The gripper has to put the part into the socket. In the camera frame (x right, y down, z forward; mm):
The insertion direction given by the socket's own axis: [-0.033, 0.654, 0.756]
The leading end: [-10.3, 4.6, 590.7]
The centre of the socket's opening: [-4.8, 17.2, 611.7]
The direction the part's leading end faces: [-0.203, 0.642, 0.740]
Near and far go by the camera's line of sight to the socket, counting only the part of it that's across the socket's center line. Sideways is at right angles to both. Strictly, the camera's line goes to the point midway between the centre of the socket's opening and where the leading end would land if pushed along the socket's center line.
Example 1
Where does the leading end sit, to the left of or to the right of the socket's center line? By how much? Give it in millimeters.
6.2 mm left
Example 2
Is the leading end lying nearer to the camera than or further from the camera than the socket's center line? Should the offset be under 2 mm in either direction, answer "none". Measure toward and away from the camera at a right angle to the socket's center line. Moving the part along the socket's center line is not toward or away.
nearer
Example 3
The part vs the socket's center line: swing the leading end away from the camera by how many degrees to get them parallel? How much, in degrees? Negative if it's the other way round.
0
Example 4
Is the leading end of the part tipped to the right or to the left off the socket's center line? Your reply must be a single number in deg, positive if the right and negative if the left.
-10
